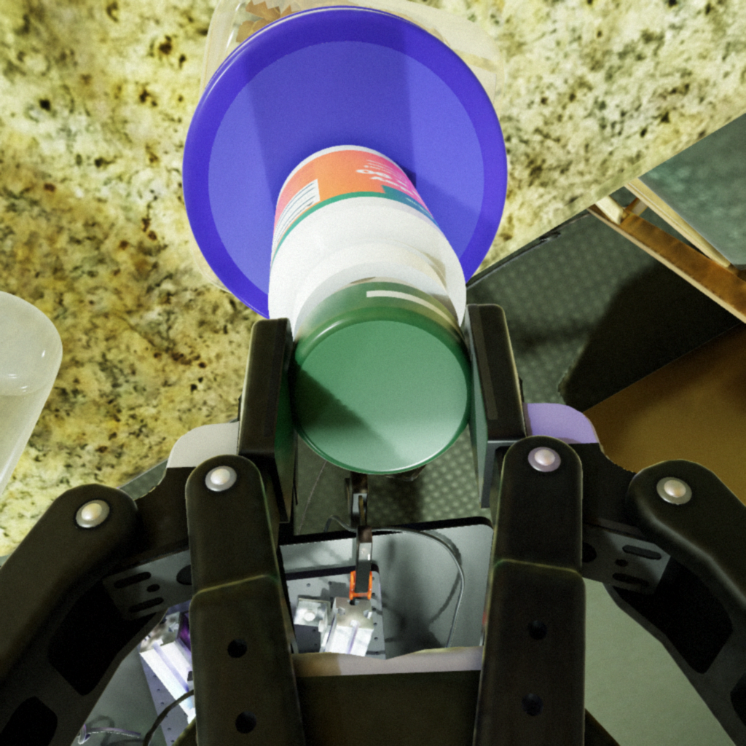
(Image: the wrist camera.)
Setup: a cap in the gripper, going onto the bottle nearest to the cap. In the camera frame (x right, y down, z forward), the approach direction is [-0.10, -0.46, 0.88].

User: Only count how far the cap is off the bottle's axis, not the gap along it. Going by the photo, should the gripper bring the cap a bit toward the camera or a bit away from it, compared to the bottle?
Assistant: A bit toward the camera, 1.7 mm.
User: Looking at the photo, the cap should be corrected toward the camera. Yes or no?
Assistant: Yes
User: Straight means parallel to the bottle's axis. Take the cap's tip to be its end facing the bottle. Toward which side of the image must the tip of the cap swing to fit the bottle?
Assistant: Left
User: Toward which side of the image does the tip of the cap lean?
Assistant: Right
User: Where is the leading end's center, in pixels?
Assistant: (379, 364)
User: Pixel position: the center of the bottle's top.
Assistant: (377, 341)
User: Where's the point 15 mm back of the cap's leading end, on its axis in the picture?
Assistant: (380, 399)
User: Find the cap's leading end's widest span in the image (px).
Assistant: 176 px
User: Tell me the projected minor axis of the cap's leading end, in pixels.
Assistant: 156 px
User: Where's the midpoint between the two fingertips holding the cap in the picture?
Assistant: (378, 340)
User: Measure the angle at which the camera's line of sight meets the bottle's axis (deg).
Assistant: 26°
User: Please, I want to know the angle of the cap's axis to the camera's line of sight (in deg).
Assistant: 27°
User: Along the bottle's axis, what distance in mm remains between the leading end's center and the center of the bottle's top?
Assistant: 7.6 mm
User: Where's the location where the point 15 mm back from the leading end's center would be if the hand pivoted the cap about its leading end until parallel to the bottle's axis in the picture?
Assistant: (387, 398)
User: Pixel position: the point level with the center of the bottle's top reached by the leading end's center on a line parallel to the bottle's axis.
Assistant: (375, 349)
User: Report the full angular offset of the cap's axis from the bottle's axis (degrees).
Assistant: 5°
